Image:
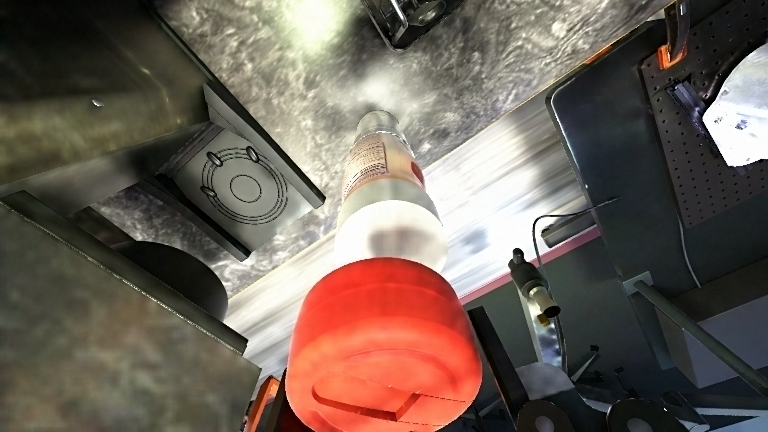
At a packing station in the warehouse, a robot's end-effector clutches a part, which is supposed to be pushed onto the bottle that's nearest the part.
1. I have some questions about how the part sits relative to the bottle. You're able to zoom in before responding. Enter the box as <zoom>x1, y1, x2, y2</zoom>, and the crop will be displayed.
<zoom>200, 140, 490, 430</zoom>
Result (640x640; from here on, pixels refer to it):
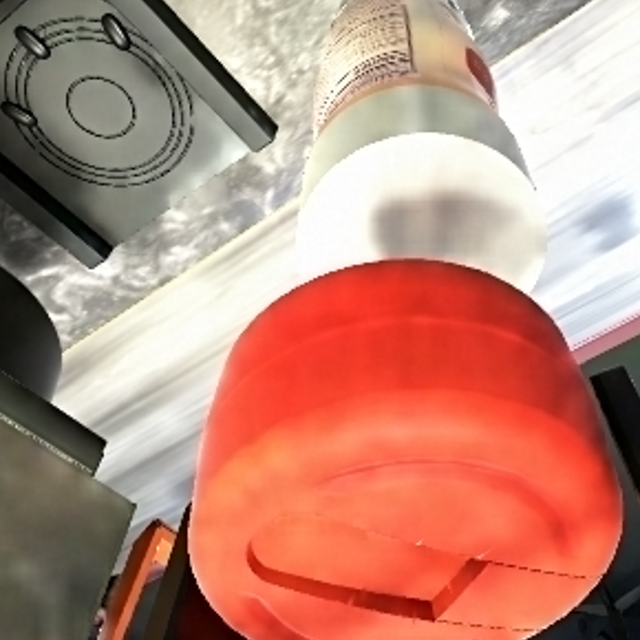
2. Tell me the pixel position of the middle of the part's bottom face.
[398, 405]
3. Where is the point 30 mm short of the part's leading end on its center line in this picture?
[406, 557]
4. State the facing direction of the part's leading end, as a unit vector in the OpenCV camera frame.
[-0.06, -0.47, 0.88]
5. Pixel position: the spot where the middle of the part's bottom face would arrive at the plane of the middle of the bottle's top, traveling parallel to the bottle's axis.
[394, 279]
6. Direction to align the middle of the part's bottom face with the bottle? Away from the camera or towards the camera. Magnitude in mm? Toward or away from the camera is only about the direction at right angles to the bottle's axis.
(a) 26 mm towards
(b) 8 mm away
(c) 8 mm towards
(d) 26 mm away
c
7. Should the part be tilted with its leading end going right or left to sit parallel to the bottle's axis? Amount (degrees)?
Right, 1°
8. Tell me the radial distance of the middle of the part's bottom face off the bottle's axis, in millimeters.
11 mm
